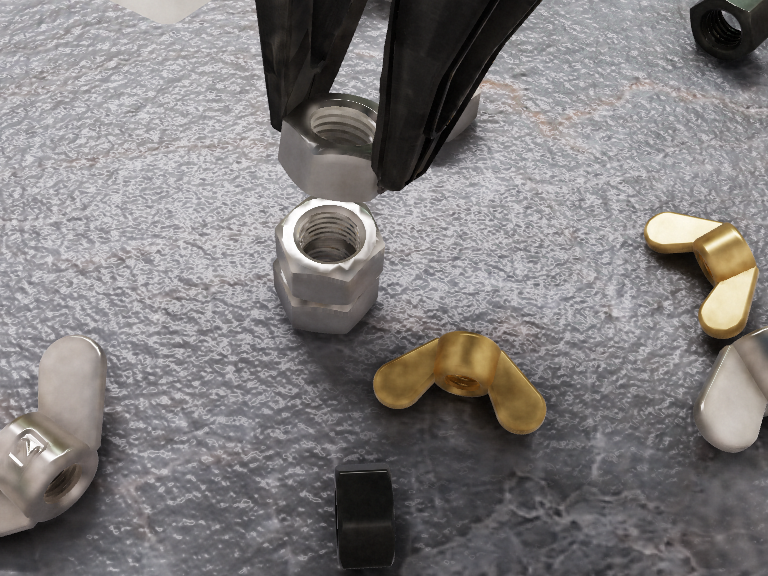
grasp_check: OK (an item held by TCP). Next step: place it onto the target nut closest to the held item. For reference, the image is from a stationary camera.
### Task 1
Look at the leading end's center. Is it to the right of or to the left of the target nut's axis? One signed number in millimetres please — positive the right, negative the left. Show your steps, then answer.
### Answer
Leading end at (337, 170), target nut at (330, 234)
Gap along the axis ≈ 20.7 mm
Pushed straight on, it lands at (336, 224)
Its miss has a component of 6.0 px to the right
Scale that way ≈ 4.2 px/mm
Offset = 6.0 / 4.2 = 1.4 mm
=> 1.4
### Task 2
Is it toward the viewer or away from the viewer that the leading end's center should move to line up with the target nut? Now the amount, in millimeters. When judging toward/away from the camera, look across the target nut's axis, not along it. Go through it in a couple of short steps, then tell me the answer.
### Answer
Leading end at (337, 170), target nut at (330, 234)
Gap along the axis ≈ 20.7 mm
Pushed straight on, it lands at (336, 224)
Its miss has a component of 9.5 px away from the viewer
Scale that way ≈ 3.42 px/mm
Offset = 9.5 / 3.42 = 2.8 mm
=> toward, 2.8 mm
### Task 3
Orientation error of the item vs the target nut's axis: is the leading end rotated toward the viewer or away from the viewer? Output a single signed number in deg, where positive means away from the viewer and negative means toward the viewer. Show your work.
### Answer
If it were straight, the item would be seen about 39° from end-on
It's seen about 54° from end-on
Its rear end leans 54 - 39 = 15° away from the viewer, so its leading end points toward the viewer
=> -15
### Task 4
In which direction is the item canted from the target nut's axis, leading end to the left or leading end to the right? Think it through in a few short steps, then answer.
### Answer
Leading end at (337, 170)
10 mm back along its center line: (343, 133)
If it were straight, that would be at (337, 140)
The difference has a component of 6.3 px to the right
At about 4.64 px/mm, that's 6.3 / 4.64 = 1.4 mm
Its rear end leans asin(1.4 / 10) = 8° that way, so its leading end points to the left
=> left
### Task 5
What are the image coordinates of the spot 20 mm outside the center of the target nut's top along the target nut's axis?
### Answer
(330, 182)
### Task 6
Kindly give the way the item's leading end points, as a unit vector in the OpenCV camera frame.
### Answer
[-0.18, 0.73, 0.66]
